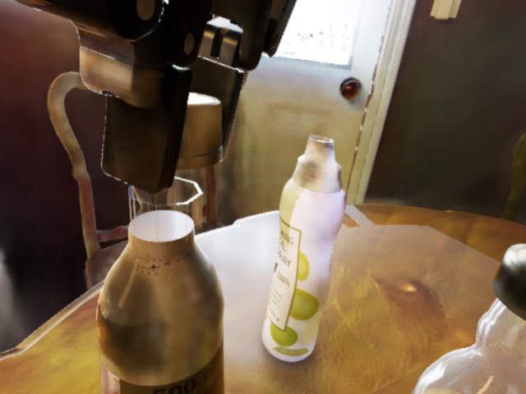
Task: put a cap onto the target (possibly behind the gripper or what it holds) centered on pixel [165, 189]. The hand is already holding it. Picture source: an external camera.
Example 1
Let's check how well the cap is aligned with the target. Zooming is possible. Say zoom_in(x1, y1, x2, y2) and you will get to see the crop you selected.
zoom_in(80, 90, 240, 250)
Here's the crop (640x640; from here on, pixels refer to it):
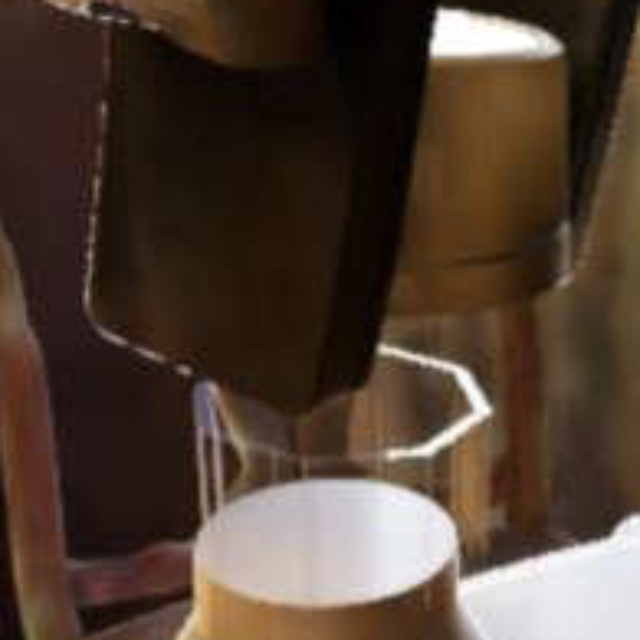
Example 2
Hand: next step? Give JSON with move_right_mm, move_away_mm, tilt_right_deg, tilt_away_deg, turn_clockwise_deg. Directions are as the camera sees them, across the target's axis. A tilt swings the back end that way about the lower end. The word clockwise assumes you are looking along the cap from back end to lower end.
{"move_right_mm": -3.6, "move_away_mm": 2.4, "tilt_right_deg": 1, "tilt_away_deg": -1, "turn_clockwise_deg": 0}
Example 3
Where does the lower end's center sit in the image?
(382, 256)
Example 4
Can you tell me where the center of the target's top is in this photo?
(343, 398)
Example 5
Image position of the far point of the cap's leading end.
(379, 207)
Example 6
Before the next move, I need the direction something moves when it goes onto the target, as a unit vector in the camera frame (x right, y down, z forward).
[-0.11, 0.90, 0.42]
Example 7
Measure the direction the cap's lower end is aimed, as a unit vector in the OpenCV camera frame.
[-0.09, 0.91, 0.40]
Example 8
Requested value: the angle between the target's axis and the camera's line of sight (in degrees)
66°
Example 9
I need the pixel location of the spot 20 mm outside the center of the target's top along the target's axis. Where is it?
(340, 195)
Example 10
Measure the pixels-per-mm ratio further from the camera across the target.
4.3
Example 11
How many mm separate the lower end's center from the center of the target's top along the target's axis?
15.2 mm
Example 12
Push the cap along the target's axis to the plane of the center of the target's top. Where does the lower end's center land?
(383, 408)
